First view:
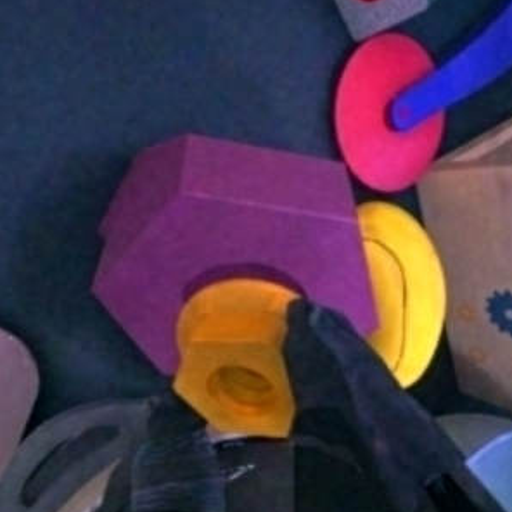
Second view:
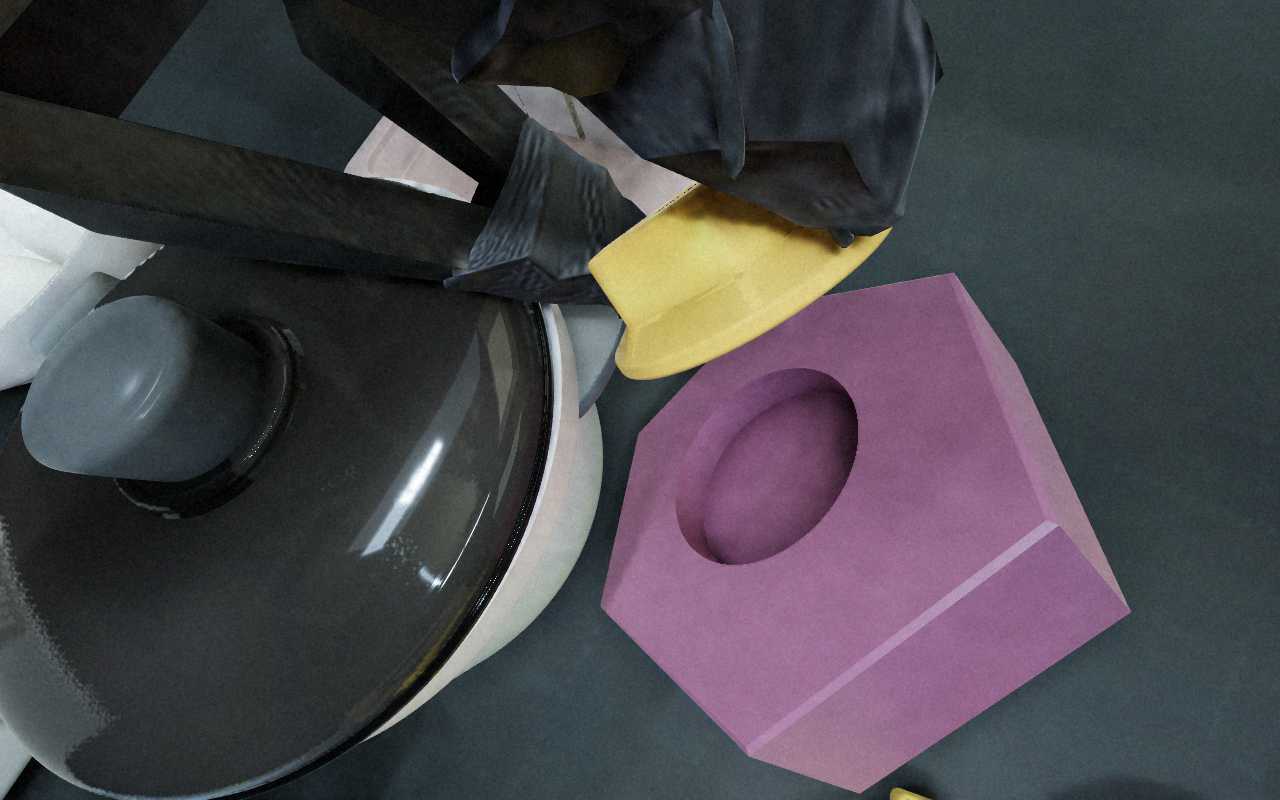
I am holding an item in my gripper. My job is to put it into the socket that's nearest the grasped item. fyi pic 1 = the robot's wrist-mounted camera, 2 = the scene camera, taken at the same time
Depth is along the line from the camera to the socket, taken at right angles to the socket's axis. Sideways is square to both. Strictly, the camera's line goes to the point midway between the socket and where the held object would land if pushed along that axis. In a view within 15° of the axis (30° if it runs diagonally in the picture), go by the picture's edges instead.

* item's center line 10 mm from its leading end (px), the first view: (244, 381)
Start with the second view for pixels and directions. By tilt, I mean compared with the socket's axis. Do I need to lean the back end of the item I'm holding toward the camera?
Yes.
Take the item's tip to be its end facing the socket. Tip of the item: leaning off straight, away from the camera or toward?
Toward
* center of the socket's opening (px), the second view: (753, 458)
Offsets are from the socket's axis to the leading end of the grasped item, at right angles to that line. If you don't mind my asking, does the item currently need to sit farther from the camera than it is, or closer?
farther
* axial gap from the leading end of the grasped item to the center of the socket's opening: 27.5 mm
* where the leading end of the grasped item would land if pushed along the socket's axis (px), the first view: (256, 259)
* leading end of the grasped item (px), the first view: (257, 347)
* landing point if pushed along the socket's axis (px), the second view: (866, 413)
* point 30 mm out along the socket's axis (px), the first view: (242, 406)
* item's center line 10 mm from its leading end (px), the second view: (699, 215)
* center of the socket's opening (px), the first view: (243, 311)
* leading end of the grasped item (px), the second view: (744, 291)
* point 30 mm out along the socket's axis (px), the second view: (621, 355)
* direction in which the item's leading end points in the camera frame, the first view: [0.24, -0.62, 0.75]
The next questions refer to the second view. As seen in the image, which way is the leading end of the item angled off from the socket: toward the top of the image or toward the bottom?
bottom
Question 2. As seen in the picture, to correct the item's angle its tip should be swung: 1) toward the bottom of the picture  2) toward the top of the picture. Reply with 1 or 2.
2
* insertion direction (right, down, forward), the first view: [-0.02, -0.76, 0.65]
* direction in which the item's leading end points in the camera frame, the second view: [0.56, 0.77, 0.30]
